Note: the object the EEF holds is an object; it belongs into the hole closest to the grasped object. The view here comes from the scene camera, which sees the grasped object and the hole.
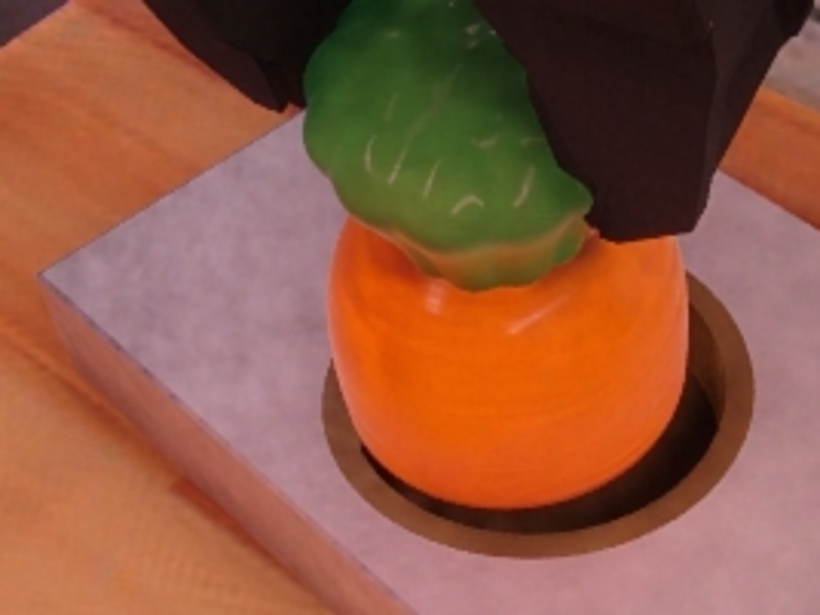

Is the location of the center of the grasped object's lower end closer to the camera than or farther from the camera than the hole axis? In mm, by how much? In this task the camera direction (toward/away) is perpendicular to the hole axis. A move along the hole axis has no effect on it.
closer, 0.6 mm
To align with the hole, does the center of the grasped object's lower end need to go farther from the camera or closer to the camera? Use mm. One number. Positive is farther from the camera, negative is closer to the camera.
+0.6
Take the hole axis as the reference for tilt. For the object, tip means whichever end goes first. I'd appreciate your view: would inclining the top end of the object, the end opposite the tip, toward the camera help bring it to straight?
No
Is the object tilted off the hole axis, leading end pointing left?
no
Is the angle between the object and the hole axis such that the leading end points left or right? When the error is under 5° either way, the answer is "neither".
neither
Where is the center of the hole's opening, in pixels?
x=535, y=380
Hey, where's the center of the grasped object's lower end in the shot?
x=513, y=365
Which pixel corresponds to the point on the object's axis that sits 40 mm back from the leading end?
x=475, y=81
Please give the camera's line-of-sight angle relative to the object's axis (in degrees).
37°
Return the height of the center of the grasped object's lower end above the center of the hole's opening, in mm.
3.3 mm
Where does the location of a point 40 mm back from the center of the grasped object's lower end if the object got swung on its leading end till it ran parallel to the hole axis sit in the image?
x=494, y=47
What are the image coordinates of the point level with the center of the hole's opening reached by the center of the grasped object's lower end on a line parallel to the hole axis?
x=515, y=385
